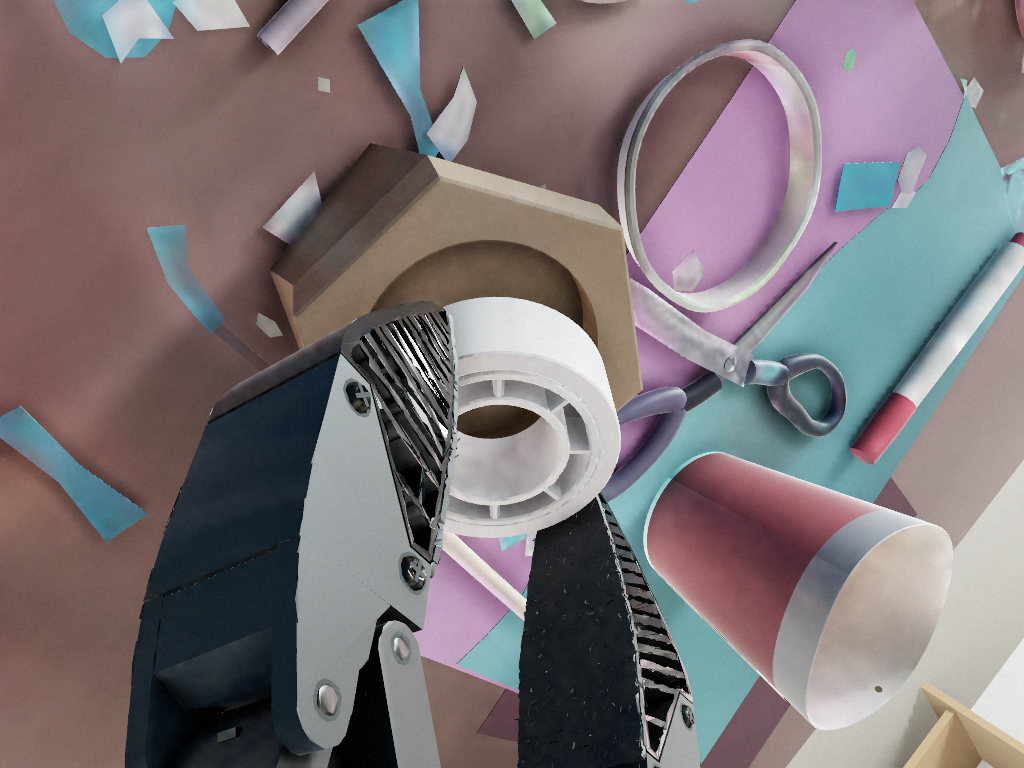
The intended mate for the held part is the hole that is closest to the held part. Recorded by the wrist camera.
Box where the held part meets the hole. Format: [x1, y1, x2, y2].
[180, 70, 650, 540]
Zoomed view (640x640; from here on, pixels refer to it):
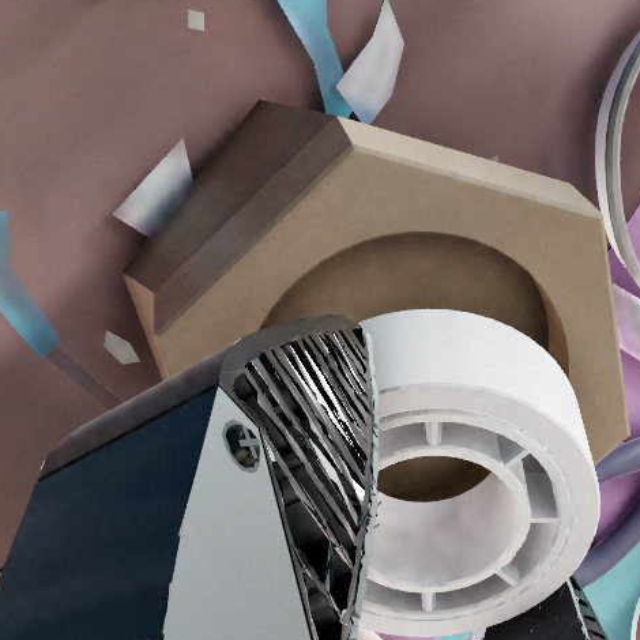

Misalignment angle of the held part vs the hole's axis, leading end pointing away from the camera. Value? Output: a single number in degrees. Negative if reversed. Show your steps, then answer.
Leading end at (425, 441)
20 mm back along its center line: (431, 522)
If it were straight, that would be at (451, 504)
The difference has a component of 10.0 px away from the camera
At about 5.38 px/mm, that's 10.0 / 5.38 = 1.9 mm
Its back end leans asin(1.9 / 20) = 5° that way, so its leading end points towards the camera
=> -5

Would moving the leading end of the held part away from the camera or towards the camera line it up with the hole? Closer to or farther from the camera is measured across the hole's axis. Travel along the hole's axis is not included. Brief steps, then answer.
Leading end at (425, 441), hole at (411, 390)
Gap along the axis ≈ 12.3 mm
Pushed straight in, it lands at (411, 407)
Its miss has a component of 16.1 px away from the camera
Scale that way ≈ 4.99 px/mm
Offset = 16.1 / 4.99 = 3.2 mm
=> towards

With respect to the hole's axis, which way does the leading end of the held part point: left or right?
right
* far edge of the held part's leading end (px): (473, 546)
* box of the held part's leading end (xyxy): [268, 307, 579, 554]
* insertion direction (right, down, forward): [-0.22, -0.47, 0.85]
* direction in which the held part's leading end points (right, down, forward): [-0.07, -0.61, 0.79]
